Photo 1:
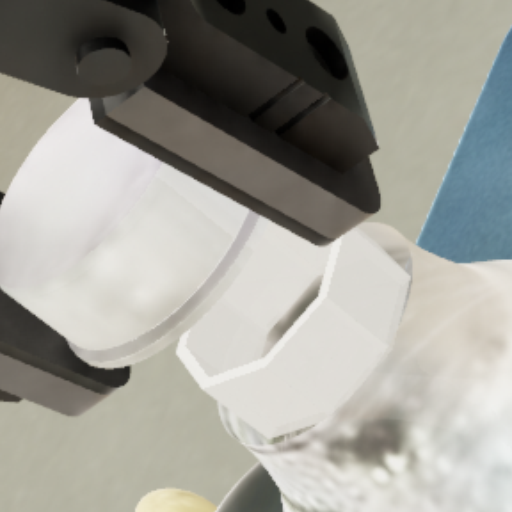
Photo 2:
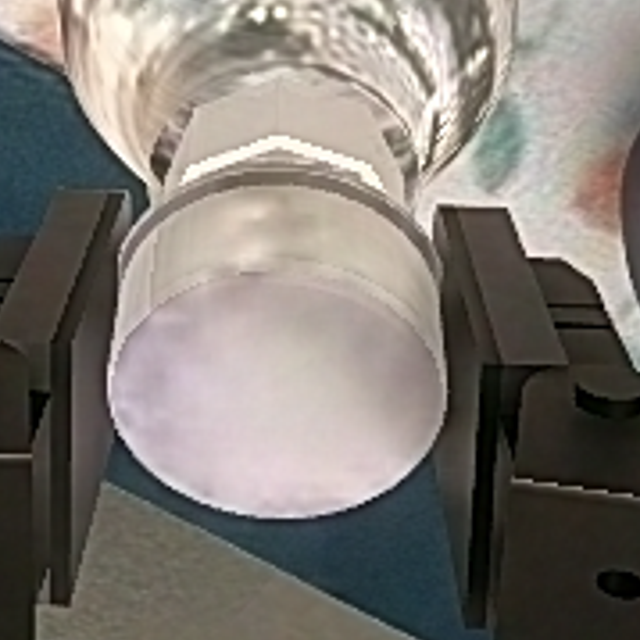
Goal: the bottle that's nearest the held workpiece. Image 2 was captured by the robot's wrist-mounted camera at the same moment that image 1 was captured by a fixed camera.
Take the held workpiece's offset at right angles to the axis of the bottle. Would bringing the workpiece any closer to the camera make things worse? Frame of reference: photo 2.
Yes
